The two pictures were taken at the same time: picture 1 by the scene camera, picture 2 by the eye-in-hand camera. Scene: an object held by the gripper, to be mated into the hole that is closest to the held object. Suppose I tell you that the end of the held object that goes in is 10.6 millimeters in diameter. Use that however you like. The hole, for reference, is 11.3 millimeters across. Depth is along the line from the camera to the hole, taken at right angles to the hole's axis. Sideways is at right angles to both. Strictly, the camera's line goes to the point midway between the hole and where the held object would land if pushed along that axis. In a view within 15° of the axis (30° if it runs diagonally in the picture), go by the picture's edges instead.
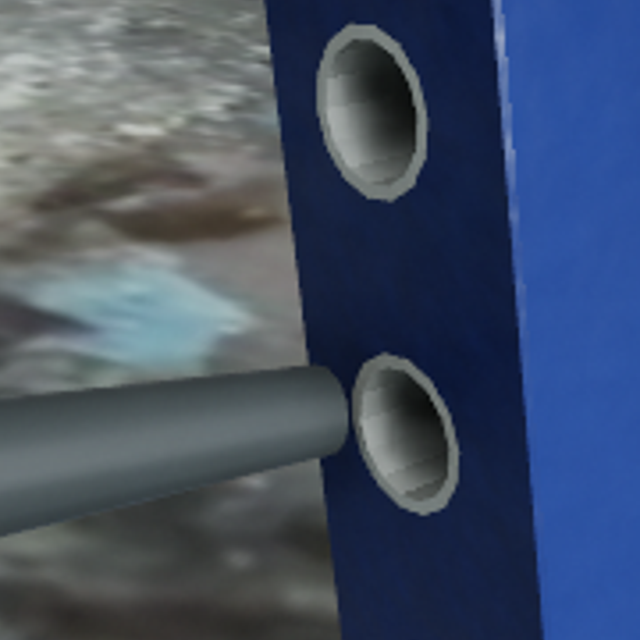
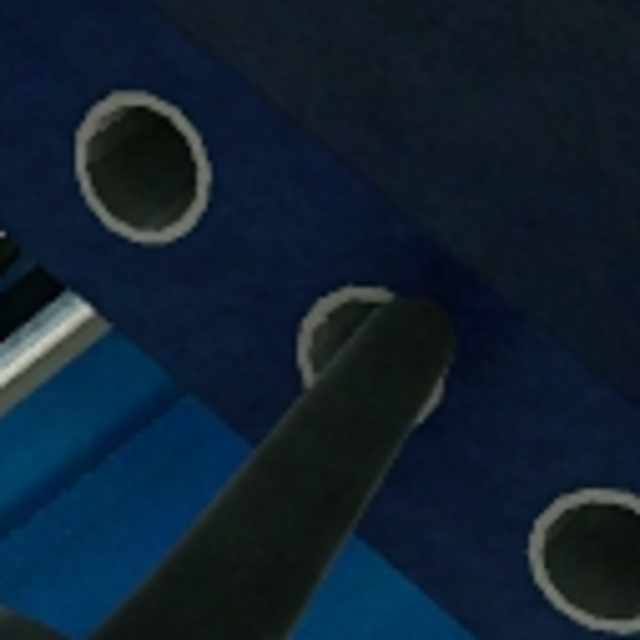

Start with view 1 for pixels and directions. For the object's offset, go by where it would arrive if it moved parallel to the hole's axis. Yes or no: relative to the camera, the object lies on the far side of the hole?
Yes

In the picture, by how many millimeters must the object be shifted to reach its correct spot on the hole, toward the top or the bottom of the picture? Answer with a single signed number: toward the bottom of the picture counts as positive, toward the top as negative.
+4 mm

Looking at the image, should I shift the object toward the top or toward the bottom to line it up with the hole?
Shift it toward the bottom of the image.

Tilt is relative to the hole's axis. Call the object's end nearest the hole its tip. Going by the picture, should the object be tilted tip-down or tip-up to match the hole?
tip-up
